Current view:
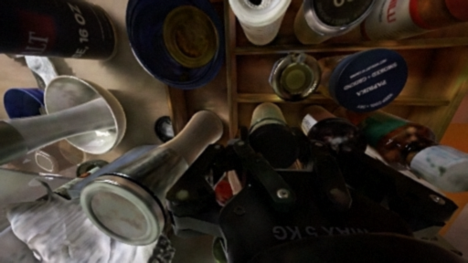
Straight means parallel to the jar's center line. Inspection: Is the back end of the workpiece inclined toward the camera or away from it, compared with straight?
The back end is inclined 7° away from the camera.

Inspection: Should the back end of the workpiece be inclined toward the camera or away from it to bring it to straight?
The back end should be inclined 7° toward the camera.

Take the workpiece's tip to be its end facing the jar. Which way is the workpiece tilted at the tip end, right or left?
Left

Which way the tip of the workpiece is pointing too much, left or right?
It points too much to the left.
